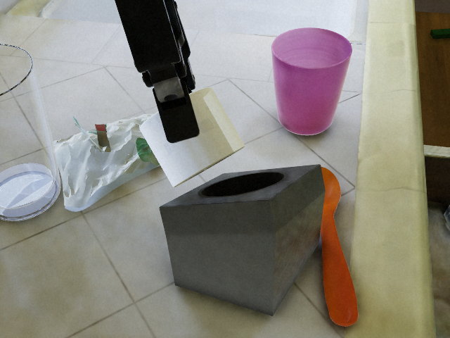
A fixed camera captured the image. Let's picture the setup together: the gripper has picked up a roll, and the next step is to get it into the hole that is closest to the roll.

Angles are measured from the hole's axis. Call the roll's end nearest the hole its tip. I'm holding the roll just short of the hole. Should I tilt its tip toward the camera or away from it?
Away from the camera.

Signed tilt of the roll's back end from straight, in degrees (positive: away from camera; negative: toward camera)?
+10°

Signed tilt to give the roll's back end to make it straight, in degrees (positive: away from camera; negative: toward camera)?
-10°

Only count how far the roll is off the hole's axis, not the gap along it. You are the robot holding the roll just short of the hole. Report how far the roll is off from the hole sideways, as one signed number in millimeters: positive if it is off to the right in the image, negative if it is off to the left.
-20.4 mm

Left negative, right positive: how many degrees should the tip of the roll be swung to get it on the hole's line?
-18°

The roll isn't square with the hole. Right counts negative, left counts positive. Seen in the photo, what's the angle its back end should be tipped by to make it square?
-18°

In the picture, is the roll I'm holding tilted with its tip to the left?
No
